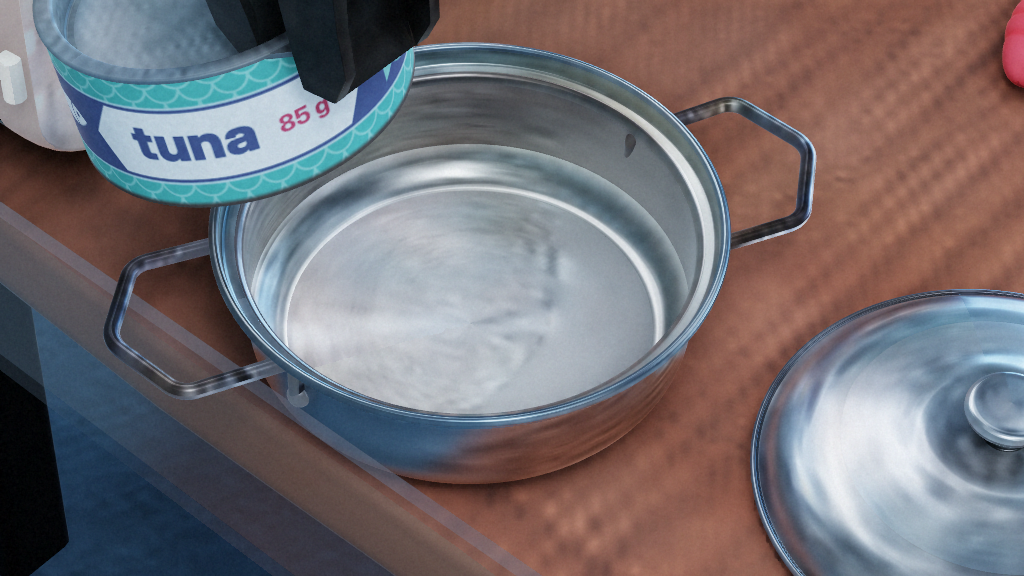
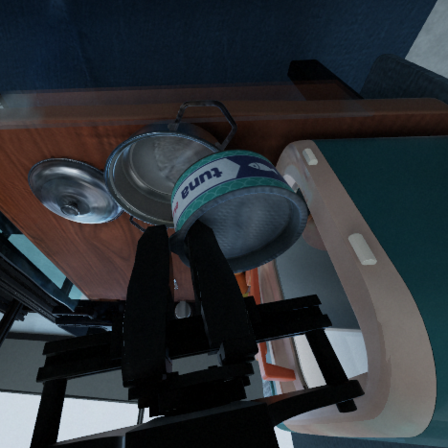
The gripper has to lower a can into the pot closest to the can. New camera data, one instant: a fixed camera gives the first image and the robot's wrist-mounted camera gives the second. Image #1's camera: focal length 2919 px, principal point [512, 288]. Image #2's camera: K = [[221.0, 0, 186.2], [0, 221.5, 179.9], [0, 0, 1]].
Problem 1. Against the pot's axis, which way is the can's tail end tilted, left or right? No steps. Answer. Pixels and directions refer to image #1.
left
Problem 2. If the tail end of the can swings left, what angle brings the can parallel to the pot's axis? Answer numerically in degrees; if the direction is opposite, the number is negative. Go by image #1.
-12
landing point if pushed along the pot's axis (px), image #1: [256, 186]
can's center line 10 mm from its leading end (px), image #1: [236, 55]
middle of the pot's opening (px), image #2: [171, 189]
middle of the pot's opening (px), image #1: [470, 220]
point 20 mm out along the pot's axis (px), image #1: [470, 148]
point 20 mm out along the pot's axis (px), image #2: [167, 210]
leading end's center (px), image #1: [250, 95]
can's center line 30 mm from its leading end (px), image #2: [241, 235]
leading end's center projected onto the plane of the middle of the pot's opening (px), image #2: [221, 168]
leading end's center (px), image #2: [224, 195]
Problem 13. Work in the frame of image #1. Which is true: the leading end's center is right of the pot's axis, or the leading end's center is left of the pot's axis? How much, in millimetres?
left, 41.3 mm
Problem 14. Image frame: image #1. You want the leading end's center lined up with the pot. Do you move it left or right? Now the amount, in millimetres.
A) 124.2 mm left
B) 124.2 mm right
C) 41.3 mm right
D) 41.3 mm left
C
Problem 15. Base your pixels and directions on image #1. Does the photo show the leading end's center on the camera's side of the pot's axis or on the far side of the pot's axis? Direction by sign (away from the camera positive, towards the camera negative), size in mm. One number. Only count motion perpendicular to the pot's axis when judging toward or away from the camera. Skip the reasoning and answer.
+11.1
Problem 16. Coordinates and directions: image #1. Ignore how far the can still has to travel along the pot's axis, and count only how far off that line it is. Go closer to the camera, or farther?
Closer.
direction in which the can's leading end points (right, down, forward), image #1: [0.21, 0.72, 0.67]
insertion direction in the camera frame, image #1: [-0.01, 0.67, 0.75]
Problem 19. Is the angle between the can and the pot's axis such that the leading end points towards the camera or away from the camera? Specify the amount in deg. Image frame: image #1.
towards, 6°
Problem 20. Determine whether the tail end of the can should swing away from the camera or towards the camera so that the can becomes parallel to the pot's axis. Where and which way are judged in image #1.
towards
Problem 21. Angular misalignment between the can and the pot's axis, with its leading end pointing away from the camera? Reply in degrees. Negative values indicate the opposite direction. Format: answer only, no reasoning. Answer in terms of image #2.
+6
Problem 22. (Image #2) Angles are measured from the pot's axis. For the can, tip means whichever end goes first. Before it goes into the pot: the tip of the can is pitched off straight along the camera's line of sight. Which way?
Away from the lens
